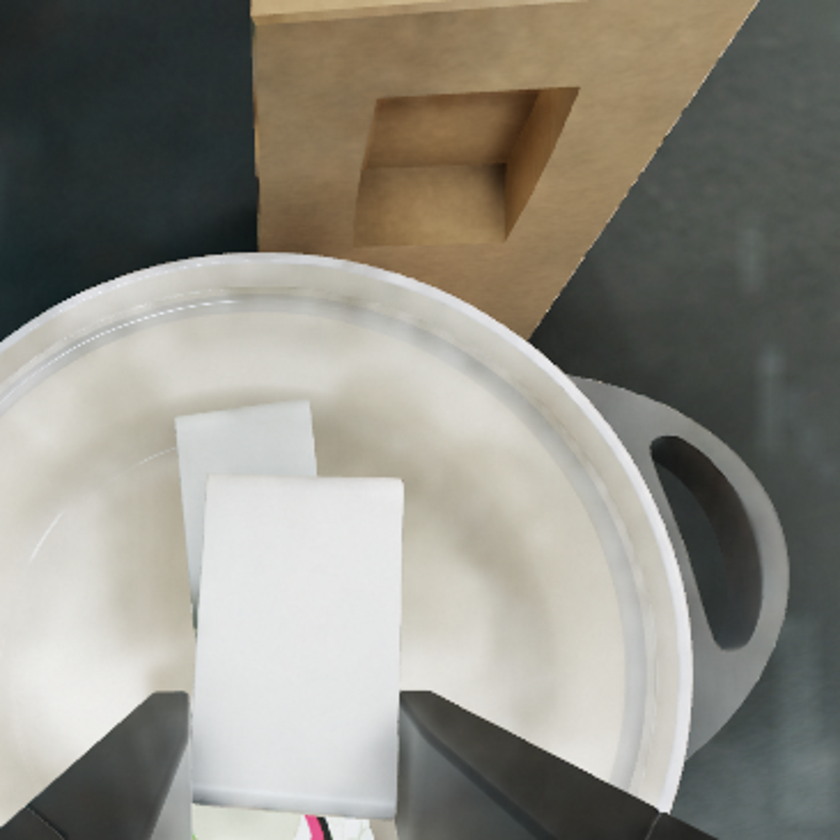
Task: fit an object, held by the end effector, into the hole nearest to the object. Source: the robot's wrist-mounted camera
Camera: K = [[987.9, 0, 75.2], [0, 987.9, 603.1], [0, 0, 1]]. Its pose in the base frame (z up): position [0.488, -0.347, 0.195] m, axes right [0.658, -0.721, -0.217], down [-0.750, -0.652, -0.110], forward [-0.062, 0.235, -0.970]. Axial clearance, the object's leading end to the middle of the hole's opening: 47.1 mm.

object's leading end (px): [295, 518]
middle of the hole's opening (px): [448, 179]
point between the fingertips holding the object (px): [271, 736]
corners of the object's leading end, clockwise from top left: [207, 467], [403, 473], [363, 557], [215, 551]
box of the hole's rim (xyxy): [348, 85, 586, 247]
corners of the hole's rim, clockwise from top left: [372, 98], [586, 85], [508, 242], [348, 247]
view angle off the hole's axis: 62 degrees
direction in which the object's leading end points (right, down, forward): [0.08, -0.98, 0.19]
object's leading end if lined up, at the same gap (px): [439, 528]
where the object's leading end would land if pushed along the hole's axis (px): [309, 166]

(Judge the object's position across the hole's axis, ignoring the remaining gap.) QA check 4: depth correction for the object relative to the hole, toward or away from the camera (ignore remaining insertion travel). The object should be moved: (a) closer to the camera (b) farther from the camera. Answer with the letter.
b

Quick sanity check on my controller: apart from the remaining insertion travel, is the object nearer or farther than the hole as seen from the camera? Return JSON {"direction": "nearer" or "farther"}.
{"direction": "nearer"}

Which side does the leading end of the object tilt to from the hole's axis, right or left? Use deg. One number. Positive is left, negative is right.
0

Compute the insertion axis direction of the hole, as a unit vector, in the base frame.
[0.78, 0.63, 0.00]

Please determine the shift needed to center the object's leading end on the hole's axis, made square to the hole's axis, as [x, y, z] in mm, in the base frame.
[11.3, -14.1, -5.1]

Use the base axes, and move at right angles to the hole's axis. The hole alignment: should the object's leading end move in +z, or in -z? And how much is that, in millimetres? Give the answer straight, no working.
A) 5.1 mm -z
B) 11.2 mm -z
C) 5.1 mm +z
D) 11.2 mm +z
A

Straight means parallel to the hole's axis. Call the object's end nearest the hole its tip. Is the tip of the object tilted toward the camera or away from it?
away

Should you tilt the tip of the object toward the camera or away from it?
toward

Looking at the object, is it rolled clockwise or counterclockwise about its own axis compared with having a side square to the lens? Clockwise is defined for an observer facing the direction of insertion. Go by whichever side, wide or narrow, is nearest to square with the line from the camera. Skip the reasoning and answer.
clockwise
